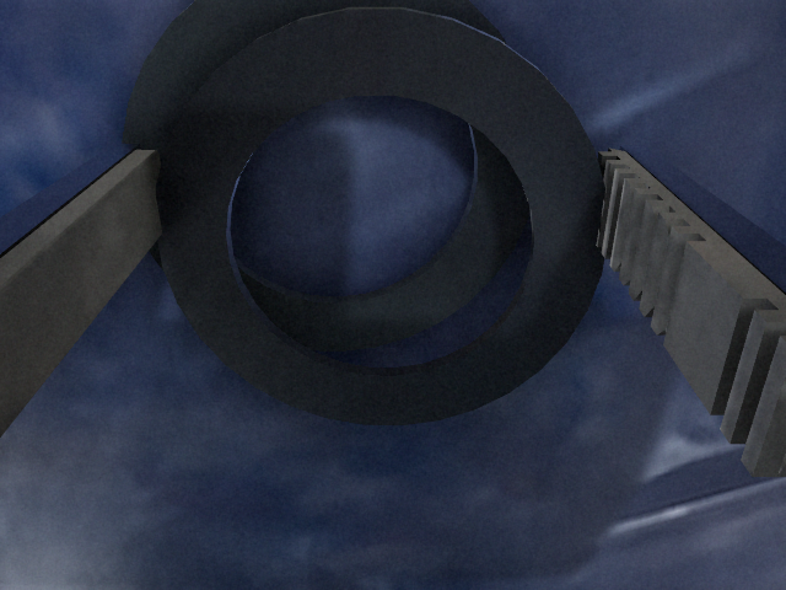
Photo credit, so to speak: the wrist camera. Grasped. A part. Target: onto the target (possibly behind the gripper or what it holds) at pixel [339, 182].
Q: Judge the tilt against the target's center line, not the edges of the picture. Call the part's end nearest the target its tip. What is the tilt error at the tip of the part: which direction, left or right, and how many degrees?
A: Right, 9.0°

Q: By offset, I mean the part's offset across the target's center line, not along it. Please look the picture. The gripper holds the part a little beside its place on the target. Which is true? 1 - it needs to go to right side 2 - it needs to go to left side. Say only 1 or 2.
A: 2

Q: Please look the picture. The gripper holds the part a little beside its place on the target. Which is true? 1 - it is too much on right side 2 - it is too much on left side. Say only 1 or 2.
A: 1

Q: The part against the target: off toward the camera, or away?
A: away

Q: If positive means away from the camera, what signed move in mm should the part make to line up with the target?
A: -6.1 mm

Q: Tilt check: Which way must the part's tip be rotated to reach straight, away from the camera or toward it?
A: The tip must be rotated 3.2° toward the camera.

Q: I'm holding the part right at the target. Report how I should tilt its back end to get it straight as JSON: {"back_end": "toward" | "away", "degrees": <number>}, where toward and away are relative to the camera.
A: {"back_end": "away", "degrees": 3.2}

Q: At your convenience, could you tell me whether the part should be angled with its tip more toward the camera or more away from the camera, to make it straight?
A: Toward
